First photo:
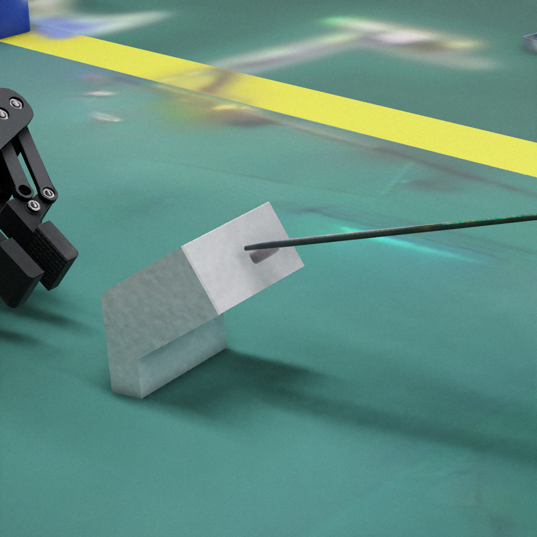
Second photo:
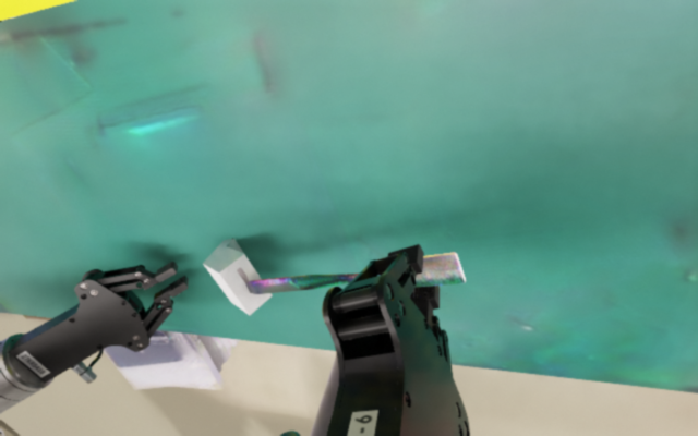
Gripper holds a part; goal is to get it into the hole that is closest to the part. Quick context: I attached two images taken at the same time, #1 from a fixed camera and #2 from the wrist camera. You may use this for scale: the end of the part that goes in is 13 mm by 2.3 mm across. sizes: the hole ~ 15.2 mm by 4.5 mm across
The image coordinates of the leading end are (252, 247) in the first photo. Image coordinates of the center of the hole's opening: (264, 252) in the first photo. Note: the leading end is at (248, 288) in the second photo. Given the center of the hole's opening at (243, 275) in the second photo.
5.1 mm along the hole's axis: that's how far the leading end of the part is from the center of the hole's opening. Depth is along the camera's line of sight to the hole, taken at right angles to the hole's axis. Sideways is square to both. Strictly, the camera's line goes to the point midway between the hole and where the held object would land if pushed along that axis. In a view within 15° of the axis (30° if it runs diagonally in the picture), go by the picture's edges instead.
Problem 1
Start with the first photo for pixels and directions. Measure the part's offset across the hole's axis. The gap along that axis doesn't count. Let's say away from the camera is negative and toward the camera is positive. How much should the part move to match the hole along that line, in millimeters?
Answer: -9.8 mm
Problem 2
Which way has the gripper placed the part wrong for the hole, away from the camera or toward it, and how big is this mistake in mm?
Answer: Toward the camera, 9.8 mm.
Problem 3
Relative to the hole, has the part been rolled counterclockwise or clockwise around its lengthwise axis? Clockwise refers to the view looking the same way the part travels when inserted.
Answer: Clockwise
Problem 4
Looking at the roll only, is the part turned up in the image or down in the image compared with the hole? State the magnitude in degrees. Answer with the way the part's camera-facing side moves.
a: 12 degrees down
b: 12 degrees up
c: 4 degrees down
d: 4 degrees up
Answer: b
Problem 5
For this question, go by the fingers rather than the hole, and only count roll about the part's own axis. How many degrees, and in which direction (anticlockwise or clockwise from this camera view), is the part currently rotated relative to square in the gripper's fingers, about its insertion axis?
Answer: 11°, clockwise
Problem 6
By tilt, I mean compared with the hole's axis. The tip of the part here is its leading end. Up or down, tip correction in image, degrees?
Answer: Down 19°
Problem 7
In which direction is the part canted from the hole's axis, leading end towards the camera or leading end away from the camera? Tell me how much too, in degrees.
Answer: Towards, 5 degrees
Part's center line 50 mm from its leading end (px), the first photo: (381, 233)
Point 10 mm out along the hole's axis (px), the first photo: (284, 241)
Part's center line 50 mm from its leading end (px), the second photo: (288, 284)
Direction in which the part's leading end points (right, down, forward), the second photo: [-0.78, 0.18, 0.60]
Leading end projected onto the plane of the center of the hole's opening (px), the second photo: (246, 286)
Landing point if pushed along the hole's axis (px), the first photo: (242, 252)
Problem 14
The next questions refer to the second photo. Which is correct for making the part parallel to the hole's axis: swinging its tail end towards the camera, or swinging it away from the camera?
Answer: Towards
